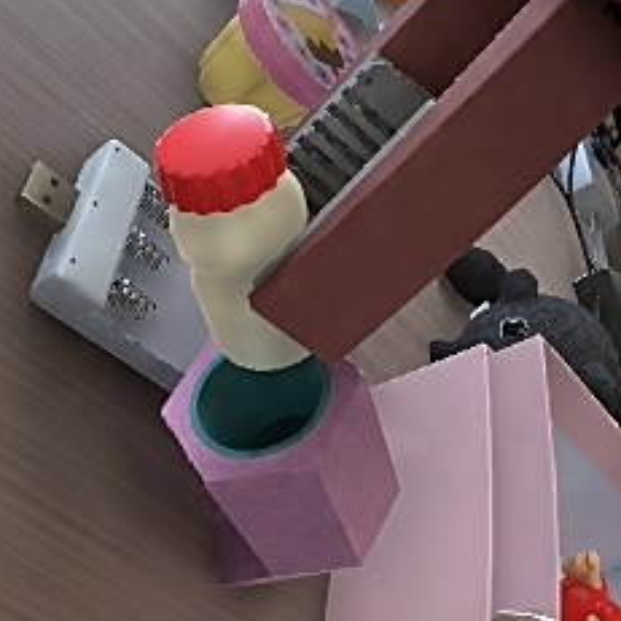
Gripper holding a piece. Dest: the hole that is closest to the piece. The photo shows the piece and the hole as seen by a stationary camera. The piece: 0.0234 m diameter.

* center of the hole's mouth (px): (258, 394)
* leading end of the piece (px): (274, 327)
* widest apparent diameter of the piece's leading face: 117 px
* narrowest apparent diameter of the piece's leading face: 86 px
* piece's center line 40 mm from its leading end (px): (219, 160)
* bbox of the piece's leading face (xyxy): [218, 284, 331, 374]
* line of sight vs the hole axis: 39°
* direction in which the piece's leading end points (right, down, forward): [0.32, 0.69, 0.65]
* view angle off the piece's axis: 43°
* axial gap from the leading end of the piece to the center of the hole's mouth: 3.9 mm
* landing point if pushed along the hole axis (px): (279, 339)
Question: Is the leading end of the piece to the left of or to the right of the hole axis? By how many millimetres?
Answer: right, 8.2 mm
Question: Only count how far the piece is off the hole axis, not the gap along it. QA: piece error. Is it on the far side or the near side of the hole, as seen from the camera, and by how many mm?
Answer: Far side, 10.0 mm
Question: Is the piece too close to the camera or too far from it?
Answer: Too far
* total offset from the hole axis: 12.9 mm
